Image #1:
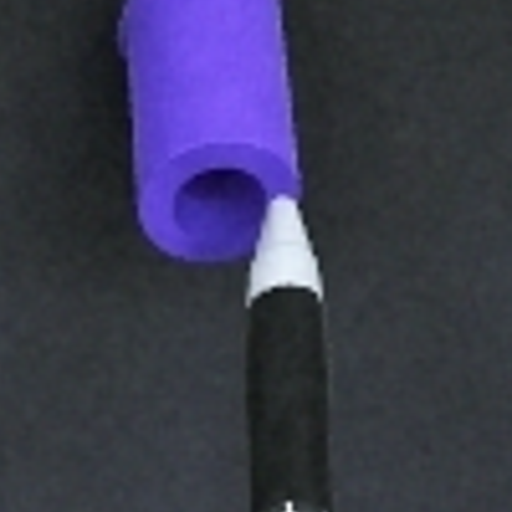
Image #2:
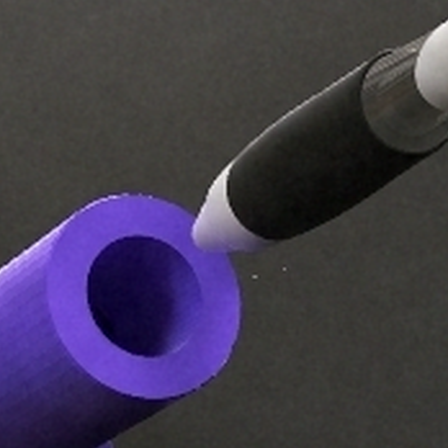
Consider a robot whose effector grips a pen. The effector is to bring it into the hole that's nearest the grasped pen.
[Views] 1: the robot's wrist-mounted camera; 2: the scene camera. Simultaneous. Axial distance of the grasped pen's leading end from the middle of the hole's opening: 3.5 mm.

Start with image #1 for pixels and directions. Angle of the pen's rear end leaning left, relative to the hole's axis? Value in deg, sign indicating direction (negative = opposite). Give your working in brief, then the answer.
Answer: Leading end at [281, 205]
30 mm back along its center line: [287, 377]
If it were straight, that would be at [300, 376]
The difference has a component of 13.2 px left
At about 7.47 px/mm, that's 13.2 / 7.47 = 1.8 mm
Its rear end leans asin(1.8 / 30) = 3° that way, so its leading end points right
Final answer: 3
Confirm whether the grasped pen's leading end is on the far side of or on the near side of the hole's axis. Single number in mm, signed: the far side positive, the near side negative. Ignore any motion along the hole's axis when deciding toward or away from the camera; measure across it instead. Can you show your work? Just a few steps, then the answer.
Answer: Image #1: leading end at [281, 205], hole at [218, 204]
Image #2: leading end at [207, 235], hole at [144, 296]
Let g be the gap along the axis, d the offset away from image #1's camera, and s the offset to the right in image #1
s ≈ 9.0 mm
In image #1 it looks 1.4 mm out along the axis: 0.72 g + 0.69 d - 0.02 s = 1.4
In image #2 it looks -1.8 mm across the axis (down is positive): 1.0 d - 0.04 s = -1.8
Solving: g = 3.6 mm, d = -1.4 mm
Final answer: -1.4
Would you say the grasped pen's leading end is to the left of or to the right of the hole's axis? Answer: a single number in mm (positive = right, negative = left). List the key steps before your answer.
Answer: Leading end at [281, 205], hole at [218, 204]
Gap along the axis ≈ 3.5 mm
Pushed straight in, it lands at [279, 186]
Its miss has a component of 62.6 px right
Scale that way ≈ 6.98 px/mm
Offset = 62.6 / 6.98 = 9.0 mm
Final answer: 9.0
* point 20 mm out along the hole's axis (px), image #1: [228, 314]
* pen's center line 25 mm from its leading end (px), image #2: [295, 177]
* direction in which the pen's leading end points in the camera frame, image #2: [-0.33, 0.21, 0.92]
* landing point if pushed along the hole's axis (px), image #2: [194, 243]
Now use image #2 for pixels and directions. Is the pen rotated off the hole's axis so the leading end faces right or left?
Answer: right
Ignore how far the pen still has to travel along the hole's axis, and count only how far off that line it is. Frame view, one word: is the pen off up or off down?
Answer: up
